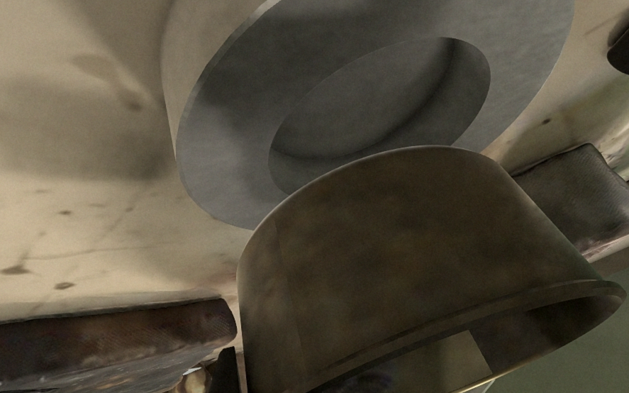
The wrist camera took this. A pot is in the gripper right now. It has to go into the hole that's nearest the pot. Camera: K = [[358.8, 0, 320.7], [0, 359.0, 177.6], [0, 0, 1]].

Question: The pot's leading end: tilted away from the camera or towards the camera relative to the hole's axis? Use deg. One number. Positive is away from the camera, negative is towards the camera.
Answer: 11
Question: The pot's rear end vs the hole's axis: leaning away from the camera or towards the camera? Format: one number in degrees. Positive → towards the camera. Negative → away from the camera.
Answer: 11
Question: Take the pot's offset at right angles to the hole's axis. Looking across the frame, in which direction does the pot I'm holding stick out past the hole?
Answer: To the left.
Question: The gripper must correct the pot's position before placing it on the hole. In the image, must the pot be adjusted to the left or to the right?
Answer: To the right
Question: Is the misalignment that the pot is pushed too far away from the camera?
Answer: No
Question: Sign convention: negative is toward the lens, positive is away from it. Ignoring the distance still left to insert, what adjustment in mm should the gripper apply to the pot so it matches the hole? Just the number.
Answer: 8.0
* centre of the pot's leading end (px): (373, 241)
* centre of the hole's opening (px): (380, 138)
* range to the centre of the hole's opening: 13.0 cm
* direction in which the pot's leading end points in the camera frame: [-0.27, -0.72, 0.64]
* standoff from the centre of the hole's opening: 34.9 mm
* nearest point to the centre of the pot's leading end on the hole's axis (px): (427, 224)
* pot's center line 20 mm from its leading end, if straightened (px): (403, 307)
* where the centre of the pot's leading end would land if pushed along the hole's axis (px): (331, 150)
